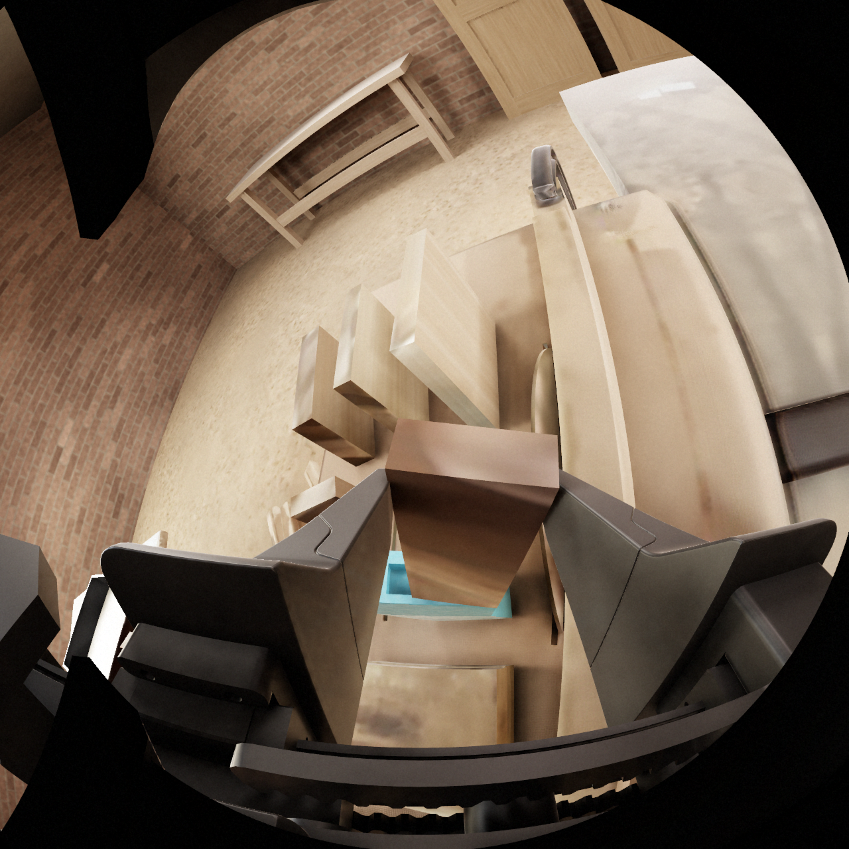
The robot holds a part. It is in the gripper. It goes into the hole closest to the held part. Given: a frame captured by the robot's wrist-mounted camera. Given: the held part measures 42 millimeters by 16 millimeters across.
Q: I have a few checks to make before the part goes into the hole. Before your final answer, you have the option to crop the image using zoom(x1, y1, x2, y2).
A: zoom(330, 490, 590, 750)
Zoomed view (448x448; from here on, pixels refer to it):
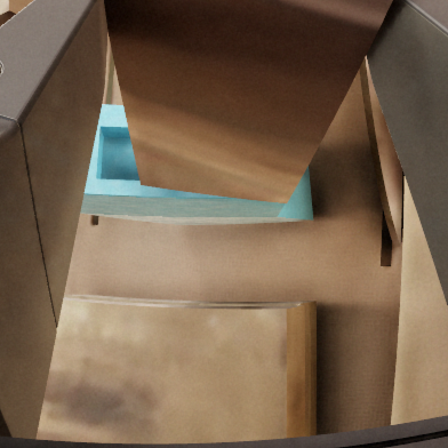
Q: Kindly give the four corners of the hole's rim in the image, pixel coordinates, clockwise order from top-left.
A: [100, 126], [241, 129], [242, 182], [96, 178]
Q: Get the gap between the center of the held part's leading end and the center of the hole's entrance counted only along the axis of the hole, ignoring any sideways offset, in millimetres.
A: 4.8 mm
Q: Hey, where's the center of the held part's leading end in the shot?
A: [217, 169]
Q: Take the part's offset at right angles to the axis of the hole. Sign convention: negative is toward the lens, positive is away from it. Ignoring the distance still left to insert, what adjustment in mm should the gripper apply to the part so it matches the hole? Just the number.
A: 5.5
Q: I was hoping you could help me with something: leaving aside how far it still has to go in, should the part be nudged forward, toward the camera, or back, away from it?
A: back
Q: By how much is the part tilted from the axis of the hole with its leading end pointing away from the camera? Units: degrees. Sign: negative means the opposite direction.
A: -0.5
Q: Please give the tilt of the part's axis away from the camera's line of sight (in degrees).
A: 16.4°
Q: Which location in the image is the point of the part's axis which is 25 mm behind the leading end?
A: [221, 142]
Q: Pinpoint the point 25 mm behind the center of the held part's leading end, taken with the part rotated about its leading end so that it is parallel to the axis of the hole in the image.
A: [221, 143]
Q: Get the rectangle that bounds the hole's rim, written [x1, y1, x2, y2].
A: [96, 126, 242, 182]
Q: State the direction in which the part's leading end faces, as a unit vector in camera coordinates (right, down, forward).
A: [0.03, 0.63, 0.77]
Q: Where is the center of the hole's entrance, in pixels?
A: [169, 154]
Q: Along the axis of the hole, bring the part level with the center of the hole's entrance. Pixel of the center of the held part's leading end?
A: [216, 173]
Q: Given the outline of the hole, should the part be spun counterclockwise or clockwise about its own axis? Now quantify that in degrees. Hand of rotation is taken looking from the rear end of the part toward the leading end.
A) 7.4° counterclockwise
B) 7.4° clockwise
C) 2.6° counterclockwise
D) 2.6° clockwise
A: A
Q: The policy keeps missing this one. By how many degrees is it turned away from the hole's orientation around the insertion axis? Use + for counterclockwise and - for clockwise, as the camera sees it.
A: -7.4°
